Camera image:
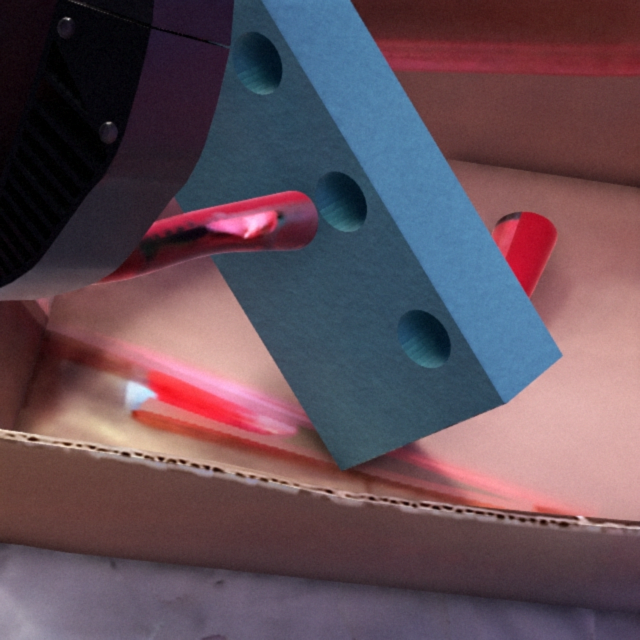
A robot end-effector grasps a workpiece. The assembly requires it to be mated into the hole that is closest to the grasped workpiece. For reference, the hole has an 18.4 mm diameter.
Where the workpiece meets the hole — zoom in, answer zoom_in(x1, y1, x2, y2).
zoom_in(70, 50, 420, 400)
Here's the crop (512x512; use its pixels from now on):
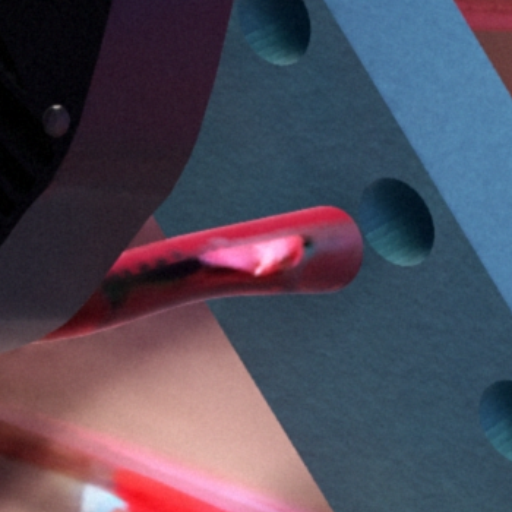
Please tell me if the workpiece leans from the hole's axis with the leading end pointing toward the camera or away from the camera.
Away
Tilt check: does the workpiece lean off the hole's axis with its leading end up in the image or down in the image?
Down
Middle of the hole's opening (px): (396, 222)
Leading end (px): (326, 249)
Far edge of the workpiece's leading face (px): (291, 266)
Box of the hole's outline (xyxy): [358, 177, 434, 266]
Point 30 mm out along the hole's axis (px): (298, 279)
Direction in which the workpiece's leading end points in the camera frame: [0.46, -0.12, 0.88]
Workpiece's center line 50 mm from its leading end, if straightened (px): (144, 354)
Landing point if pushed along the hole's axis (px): (392, 211)
